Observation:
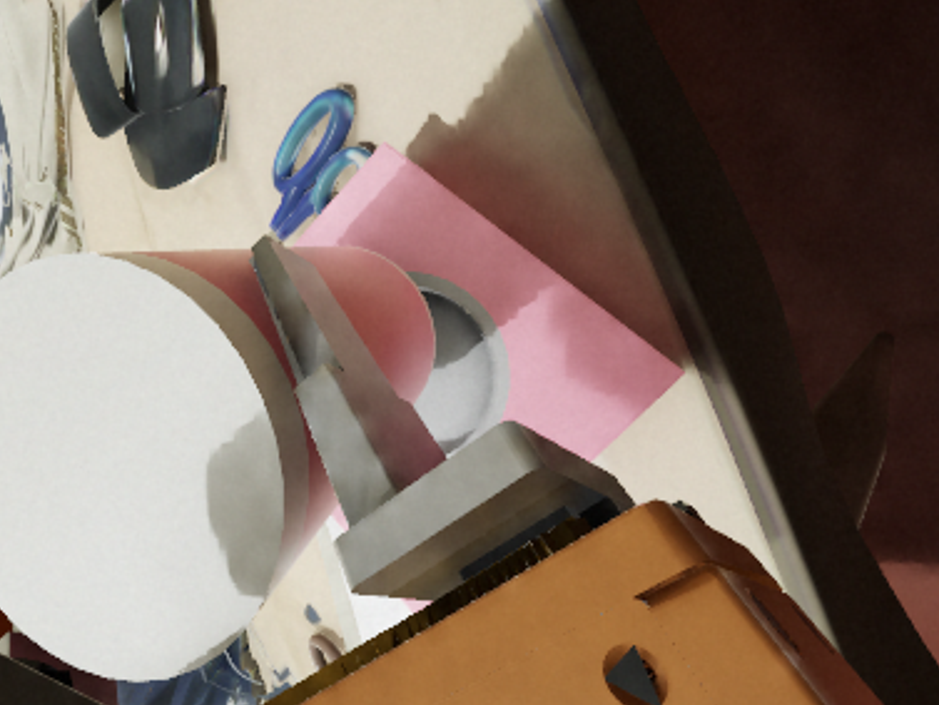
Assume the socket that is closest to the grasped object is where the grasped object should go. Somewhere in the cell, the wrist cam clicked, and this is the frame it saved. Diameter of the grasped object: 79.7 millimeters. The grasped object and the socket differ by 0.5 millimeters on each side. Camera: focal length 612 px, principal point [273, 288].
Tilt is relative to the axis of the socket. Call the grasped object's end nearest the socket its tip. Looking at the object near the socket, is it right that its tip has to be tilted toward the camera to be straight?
Yes

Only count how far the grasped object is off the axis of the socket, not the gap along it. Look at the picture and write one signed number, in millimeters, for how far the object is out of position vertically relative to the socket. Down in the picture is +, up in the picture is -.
-6.6 mm

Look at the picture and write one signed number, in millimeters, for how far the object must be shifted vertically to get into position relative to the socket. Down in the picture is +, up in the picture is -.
+6.6 mm

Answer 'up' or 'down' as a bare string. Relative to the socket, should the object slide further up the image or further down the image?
down

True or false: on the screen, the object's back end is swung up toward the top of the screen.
False

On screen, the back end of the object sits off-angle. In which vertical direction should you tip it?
Up

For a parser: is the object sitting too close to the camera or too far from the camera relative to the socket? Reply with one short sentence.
It is too far from the camera.

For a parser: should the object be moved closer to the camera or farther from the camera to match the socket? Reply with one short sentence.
It should be moved closer to the camera.
